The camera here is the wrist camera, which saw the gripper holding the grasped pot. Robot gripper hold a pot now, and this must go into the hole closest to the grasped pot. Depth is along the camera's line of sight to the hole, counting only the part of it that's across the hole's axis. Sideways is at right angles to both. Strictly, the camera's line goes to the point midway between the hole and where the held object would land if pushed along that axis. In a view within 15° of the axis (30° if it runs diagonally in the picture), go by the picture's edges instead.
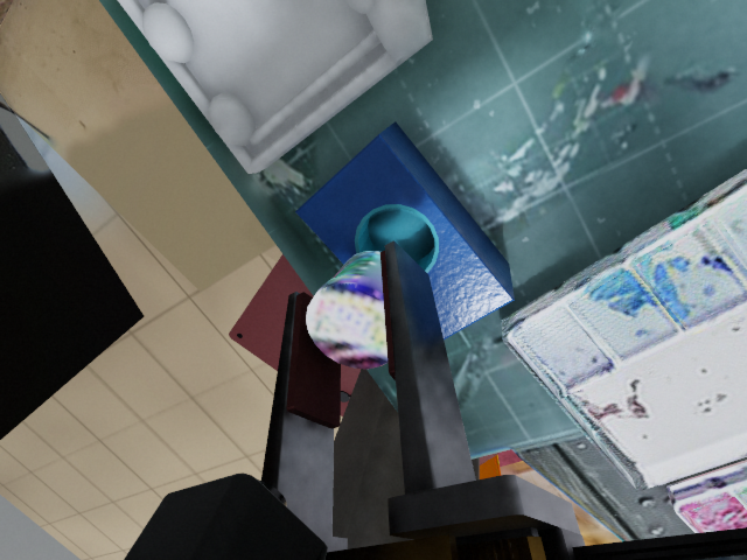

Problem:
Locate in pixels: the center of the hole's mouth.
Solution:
[396, 245]
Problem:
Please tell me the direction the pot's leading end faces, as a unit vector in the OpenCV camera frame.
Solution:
[0.23, -0.47, 0.85]
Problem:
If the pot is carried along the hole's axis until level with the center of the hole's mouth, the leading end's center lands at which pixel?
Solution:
[384, 264]
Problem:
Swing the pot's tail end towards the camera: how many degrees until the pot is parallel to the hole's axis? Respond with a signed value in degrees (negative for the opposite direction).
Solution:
1.0
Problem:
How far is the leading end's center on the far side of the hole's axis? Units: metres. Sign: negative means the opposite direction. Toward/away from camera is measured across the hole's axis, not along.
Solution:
0.0099
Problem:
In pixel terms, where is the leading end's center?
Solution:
[375, 284]
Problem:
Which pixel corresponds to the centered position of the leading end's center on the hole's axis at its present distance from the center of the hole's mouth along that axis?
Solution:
[387, 264]
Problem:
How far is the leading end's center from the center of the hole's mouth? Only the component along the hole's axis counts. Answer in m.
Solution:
0.0179 m
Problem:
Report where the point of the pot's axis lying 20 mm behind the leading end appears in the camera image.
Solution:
[362, 311]
